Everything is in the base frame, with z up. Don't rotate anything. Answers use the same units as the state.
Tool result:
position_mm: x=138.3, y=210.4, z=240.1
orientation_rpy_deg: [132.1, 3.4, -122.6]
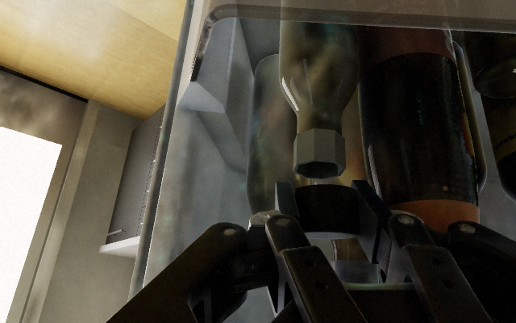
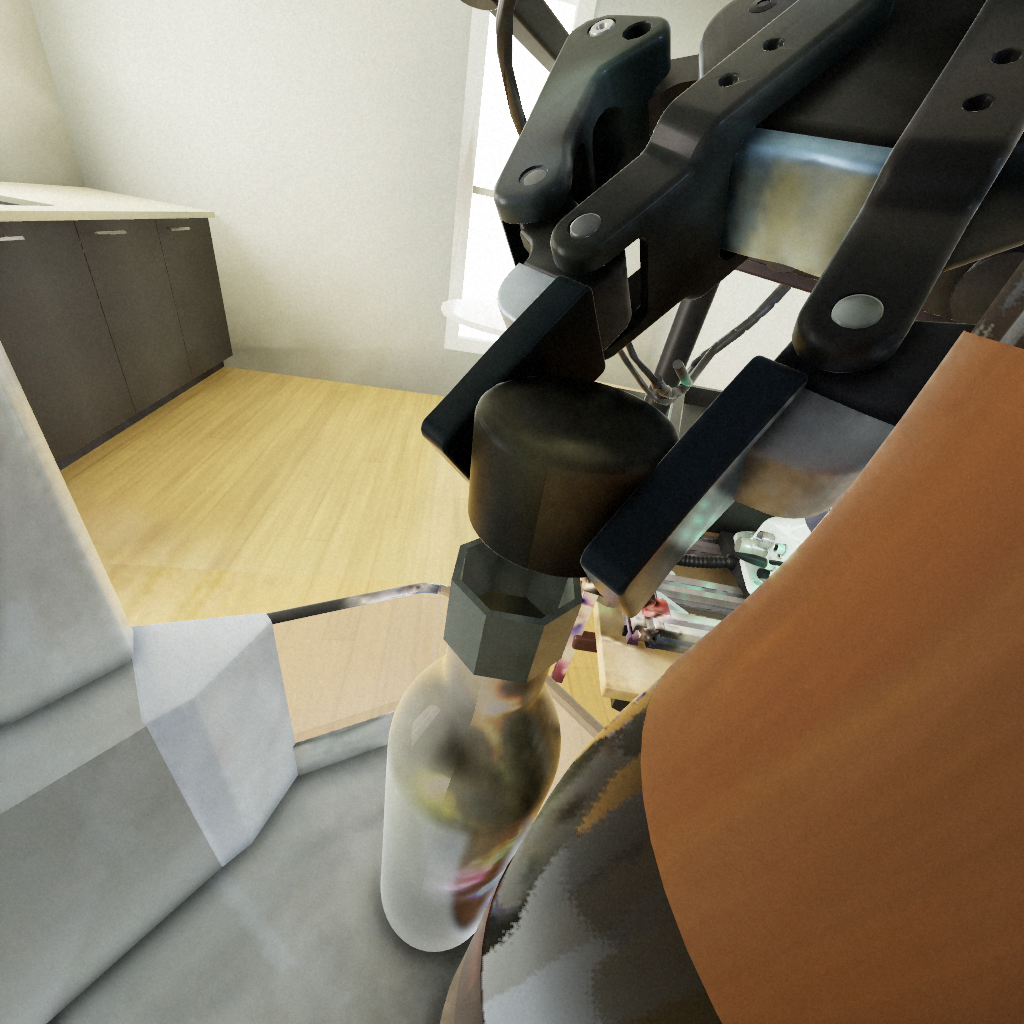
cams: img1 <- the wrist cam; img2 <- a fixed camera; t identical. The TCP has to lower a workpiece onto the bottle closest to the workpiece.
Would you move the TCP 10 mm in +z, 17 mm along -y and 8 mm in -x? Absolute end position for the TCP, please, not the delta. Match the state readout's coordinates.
x=130.3, y=193.4, z=250.1
